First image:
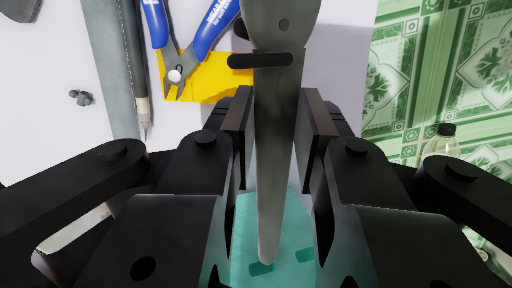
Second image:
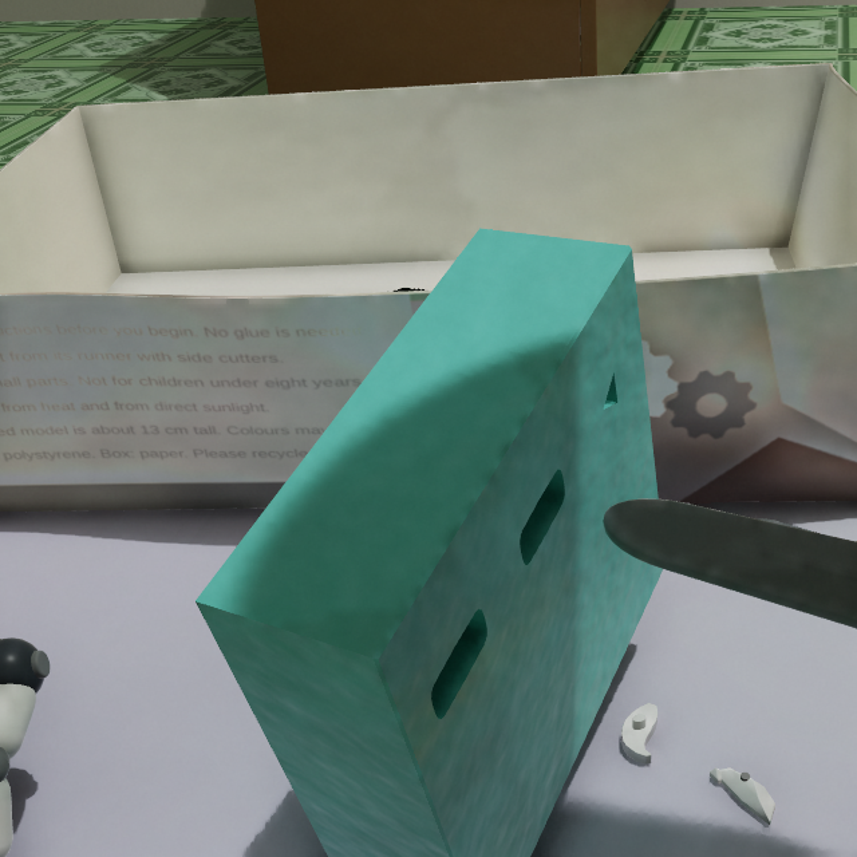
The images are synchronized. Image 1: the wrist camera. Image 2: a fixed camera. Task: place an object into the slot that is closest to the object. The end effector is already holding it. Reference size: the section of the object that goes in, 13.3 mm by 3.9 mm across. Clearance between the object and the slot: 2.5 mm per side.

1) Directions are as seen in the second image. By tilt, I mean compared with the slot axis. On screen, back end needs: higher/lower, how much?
Higher, 2°
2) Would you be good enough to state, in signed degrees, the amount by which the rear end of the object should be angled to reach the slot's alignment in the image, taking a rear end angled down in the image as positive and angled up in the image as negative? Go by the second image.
-2°
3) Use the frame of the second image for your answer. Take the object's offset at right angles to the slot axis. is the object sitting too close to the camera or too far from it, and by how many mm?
too close to the camera, 5.0 mm
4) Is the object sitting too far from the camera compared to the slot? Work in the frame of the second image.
No
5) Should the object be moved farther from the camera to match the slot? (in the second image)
Yes
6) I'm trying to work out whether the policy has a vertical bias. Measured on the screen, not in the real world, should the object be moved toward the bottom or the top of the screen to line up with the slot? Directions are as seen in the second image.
Bottom
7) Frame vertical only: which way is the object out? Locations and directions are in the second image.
Toward the top
